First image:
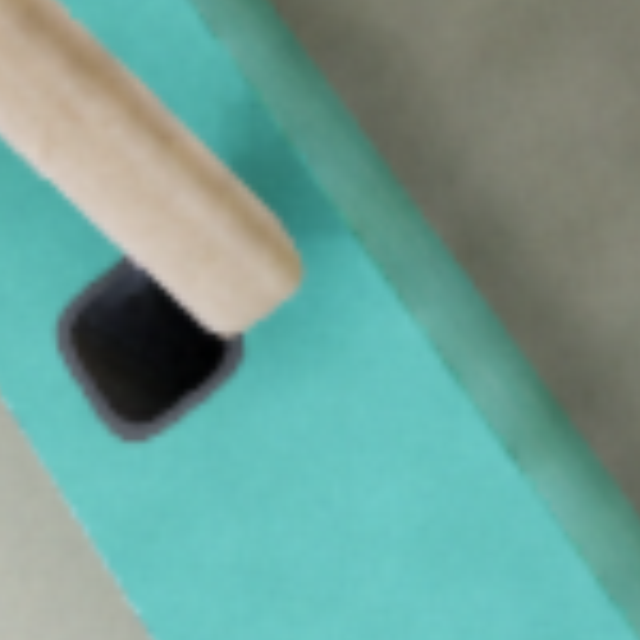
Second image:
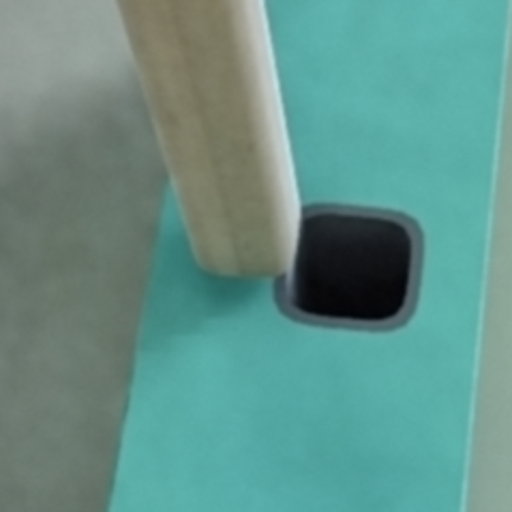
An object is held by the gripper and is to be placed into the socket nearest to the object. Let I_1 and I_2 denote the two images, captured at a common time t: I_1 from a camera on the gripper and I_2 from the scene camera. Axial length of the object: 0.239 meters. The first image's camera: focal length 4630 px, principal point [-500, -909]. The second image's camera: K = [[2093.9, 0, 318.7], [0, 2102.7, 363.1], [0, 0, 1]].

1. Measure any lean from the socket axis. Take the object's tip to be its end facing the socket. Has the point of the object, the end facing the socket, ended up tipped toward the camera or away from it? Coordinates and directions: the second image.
Away from it
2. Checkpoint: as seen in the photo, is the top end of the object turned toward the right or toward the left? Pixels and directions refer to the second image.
left
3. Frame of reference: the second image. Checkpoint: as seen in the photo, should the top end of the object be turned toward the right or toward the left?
right
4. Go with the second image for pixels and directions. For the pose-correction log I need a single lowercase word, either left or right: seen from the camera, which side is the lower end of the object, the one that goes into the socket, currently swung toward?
right
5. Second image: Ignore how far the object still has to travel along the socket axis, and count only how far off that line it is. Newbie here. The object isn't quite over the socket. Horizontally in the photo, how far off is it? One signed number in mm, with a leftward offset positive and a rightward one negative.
+8.4 mm
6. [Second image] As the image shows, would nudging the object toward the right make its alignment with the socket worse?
No
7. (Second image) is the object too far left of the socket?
yes
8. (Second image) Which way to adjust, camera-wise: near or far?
Near.
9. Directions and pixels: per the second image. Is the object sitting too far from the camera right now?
Yes
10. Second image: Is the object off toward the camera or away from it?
away
